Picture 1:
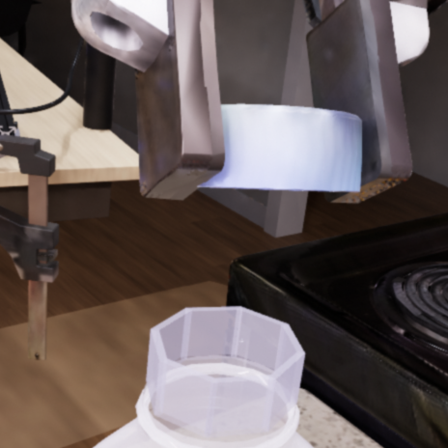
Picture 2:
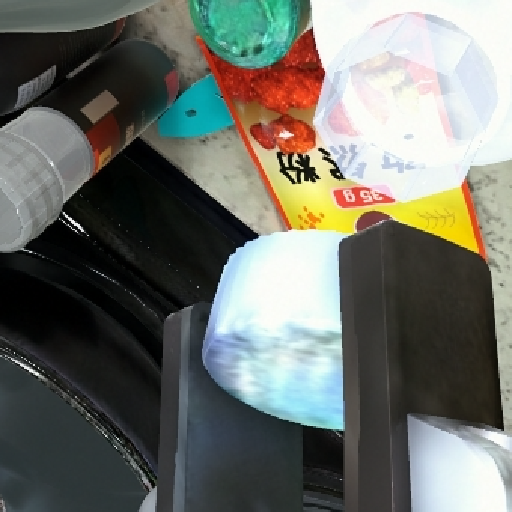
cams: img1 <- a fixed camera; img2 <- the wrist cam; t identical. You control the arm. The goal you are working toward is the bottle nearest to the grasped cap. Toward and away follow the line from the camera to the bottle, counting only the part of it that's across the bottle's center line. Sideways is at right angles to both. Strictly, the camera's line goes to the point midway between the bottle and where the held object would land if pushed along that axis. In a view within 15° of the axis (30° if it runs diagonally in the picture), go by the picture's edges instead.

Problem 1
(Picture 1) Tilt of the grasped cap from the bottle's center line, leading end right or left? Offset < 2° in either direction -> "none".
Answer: right
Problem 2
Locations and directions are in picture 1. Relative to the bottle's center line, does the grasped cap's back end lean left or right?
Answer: left
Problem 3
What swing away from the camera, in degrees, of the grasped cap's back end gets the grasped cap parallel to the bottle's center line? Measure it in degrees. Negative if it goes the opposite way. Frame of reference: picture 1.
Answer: -19
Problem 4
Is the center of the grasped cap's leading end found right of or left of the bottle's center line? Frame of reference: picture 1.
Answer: right
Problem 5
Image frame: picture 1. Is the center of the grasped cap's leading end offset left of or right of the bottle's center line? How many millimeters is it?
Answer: right, 4.1 mm
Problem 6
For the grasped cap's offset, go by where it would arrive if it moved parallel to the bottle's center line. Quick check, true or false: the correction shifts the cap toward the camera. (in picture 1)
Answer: True
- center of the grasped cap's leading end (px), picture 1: (270, 189)
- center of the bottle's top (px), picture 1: (228, 341)
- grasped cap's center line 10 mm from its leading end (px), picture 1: (272, 135)
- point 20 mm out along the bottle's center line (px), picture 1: (240, 239)
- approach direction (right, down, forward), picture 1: [-0.17, 0.92, 0.34]
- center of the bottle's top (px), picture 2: (395, 127)
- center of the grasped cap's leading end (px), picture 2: (335, 296)
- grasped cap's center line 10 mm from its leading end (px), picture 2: (323, 356)
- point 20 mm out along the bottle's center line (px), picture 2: (352, 197)
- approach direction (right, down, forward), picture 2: [0.35, -0.60, 0.72]
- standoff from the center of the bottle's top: 24.8 mm
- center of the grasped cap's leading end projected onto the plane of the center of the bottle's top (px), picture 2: (388, 203)
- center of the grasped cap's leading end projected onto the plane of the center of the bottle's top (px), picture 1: (254, 307)
